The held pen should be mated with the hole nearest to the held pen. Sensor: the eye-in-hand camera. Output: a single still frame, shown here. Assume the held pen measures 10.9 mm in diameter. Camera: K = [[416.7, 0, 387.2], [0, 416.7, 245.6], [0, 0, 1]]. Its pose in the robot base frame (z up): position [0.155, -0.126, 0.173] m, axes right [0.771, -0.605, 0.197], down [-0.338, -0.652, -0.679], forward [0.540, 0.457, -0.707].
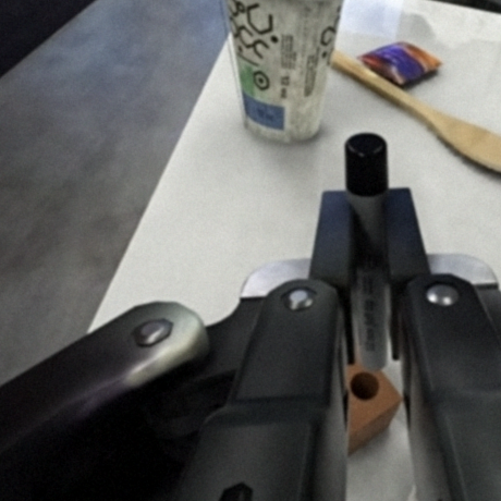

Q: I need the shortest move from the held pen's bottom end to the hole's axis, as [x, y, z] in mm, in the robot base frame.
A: [3.7, 2.1, 0.0]
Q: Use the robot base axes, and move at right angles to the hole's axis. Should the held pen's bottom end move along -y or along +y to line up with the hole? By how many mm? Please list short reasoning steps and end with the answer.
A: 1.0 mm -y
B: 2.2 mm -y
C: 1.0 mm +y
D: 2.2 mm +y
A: Move right ≈ 0.4 mm, along [0.58, -0.81, 0.00]
Move to the far side ≈ 4.3 mm, along [0.81, 0.58, 0.00]
y: 0.4 × -0.81 + 4.3 × 0.58 = 2.2 mm
=> D
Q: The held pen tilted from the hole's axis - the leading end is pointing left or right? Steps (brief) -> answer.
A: Leading end at [373, 357]
50 mm back along its center line: [370, 266]
If it were straight, that would be at [405, 268]
The difference has a component of 33.1 px left
At about 3.65 px/mm, that's 33.1 / 3.65 = 9.1 mm
Its top leans asin(9.1 / 50) = 10° that way, so its leading end points right
=> Right
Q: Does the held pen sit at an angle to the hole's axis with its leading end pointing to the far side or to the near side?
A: Far side
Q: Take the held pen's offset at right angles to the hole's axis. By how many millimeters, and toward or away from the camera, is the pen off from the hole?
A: 4.3 mm toward the camera.
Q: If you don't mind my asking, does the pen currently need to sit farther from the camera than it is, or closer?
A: farther
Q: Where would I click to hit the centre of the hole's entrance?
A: [364, 385]
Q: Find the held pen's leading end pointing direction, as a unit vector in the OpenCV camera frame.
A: [-0.01, 0.69, 0.72]
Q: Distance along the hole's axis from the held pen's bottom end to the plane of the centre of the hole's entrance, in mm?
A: 31.3 mm
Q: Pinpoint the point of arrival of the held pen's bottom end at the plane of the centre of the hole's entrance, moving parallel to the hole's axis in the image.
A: [360, 394]
